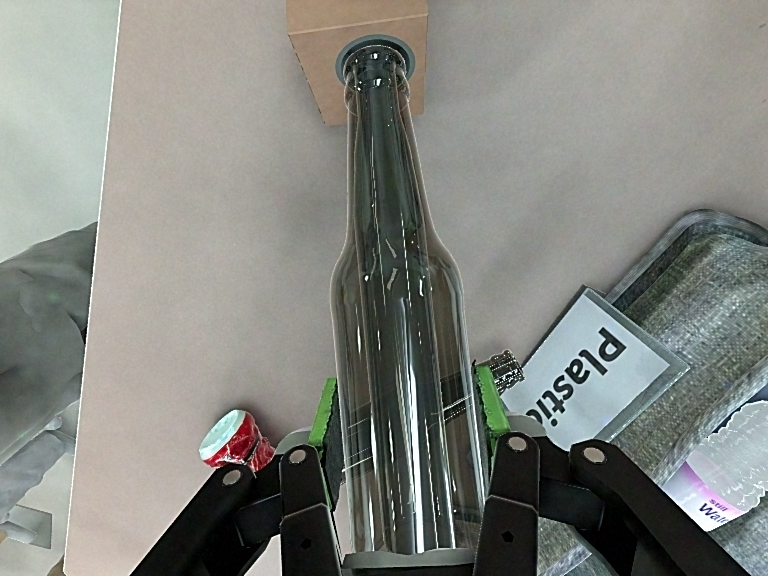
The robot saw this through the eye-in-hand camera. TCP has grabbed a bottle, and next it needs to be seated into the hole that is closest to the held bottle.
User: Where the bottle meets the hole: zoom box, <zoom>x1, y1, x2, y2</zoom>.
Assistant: <zoom>210, 0, 540, 330</zoom>
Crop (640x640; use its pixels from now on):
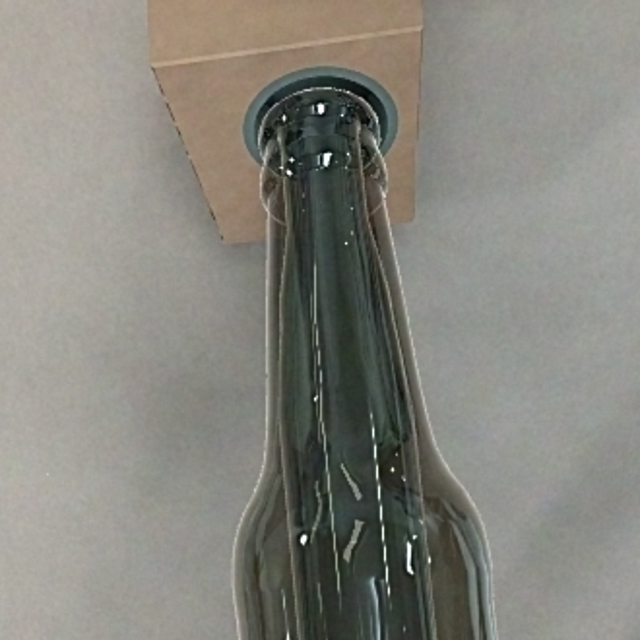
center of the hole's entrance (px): (320, 131)
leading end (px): (318, 127)
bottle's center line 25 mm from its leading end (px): (329, 241)
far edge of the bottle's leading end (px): (321, 164)
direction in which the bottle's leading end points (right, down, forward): [-0.09, -0.99, 0.06]
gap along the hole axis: 4.4 mm
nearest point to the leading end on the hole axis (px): (322, 149)
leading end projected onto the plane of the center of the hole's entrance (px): (316, 109)
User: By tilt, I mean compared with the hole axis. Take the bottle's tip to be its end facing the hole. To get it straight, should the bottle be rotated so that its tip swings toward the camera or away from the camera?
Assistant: Away from the camera
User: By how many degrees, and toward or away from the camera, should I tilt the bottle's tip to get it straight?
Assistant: 5 degrees, away from the camera.
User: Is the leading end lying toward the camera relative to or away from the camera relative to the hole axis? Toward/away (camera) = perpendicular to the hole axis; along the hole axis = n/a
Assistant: toward
